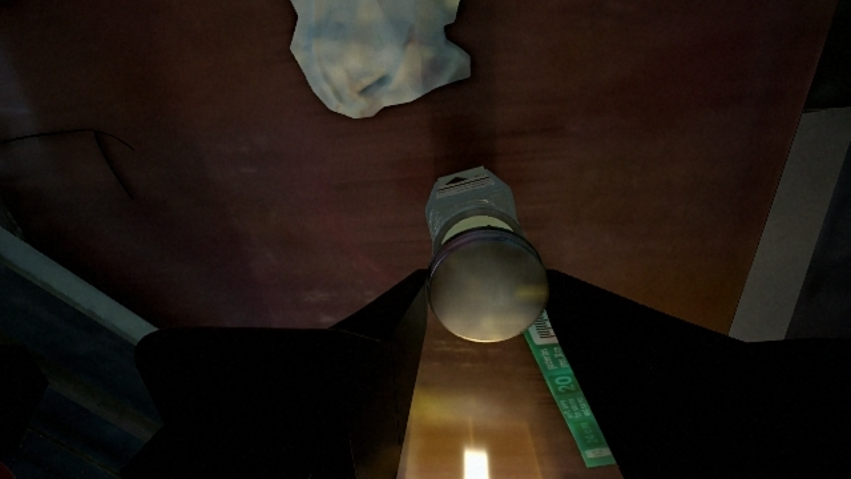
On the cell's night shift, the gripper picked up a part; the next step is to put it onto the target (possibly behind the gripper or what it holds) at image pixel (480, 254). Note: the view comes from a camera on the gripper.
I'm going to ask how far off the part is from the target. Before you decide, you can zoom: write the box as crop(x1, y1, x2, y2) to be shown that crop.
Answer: crop(350, 180, 560, 390)
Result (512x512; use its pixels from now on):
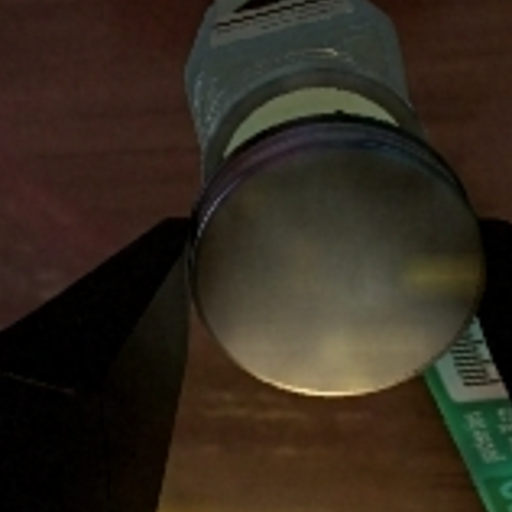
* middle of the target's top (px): (318,181)
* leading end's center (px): (327,245)
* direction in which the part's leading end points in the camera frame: [0.08, -0.35, 0.93]
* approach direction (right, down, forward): [0.08, -0.35, 0.93]
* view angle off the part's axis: 30°
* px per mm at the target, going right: 6.0
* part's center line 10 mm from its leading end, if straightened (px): (334,278)
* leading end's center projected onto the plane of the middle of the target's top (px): (320,218)

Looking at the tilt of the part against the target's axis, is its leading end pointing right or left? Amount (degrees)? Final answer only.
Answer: 0°

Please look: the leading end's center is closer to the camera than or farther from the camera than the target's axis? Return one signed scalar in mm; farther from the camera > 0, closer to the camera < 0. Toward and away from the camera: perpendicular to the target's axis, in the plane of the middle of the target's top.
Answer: 6.9
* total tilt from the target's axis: 0°
